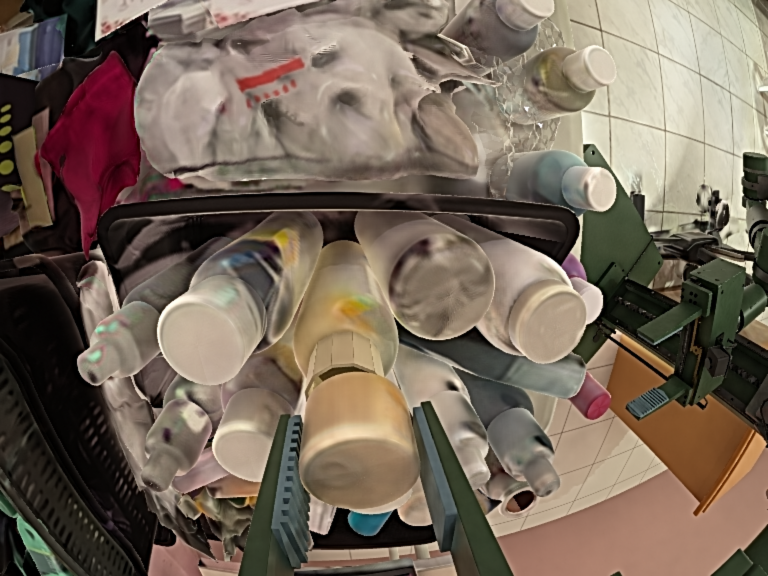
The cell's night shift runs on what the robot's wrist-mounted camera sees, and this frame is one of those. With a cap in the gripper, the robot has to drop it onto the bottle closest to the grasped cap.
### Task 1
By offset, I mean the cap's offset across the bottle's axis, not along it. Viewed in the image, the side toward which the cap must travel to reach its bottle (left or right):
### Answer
Left
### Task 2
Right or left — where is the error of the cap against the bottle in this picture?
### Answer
Right
